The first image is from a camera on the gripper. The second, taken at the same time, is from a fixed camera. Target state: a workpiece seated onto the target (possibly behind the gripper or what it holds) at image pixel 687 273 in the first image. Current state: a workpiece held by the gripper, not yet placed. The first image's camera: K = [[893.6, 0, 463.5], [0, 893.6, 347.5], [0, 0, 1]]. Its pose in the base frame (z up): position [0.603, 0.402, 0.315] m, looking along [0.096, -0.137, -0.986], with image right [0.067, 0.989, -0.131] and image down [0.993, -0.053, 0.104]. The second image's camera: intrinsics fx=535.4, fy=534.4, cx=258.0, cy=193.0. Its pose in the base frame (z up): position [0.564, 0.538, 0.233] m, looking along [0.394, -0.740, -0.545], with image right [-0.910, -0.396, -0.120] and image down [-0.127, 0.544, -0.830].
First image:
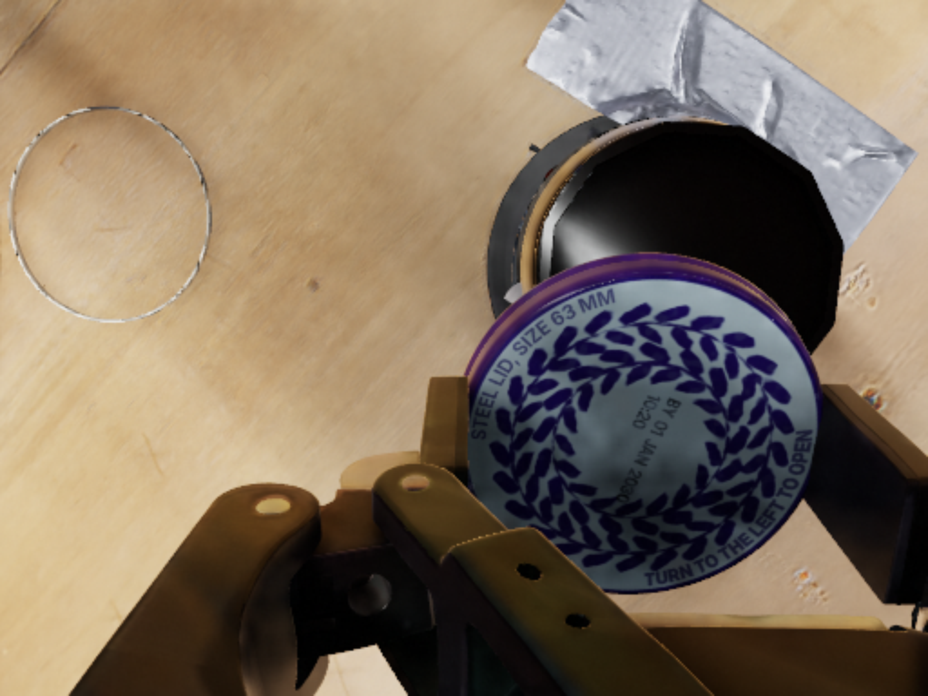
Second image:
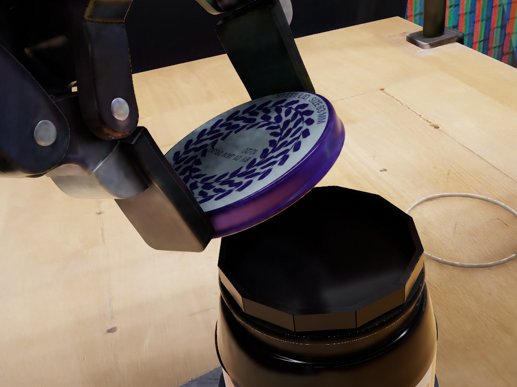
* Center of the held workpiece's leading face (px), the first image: [633, 425]
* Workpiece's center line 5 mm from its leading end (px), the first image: [638, 437]
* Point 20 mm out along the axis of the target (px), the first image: [700, 275]
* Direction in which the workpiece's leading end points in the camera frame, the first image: [0.00, -0.38, 0.93]
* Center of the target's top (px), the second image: [317, 240]
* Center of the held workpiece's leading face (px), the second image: [244, 168]
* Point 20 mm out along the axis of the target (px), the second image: [312, 183]
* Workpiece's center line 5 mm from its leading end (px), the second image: [237, 156]
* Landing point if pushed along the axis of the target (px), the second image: [250, 204]
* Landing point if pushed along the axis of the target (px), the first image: [629, 412]

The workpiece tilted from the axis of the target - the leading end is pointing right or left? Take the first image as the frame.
Left

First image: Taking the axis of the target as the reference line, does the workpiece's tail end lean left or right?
Right

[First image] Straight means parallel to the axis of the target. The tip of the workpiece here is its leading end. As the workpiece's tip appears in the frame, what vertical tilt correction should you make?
Tip tilted down

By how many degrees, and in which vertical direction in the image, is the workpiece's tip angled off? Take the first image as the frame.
16.3° up

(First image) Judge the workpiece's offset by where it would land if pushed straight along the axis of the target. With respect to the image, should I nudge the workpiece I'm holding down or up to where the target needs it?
up
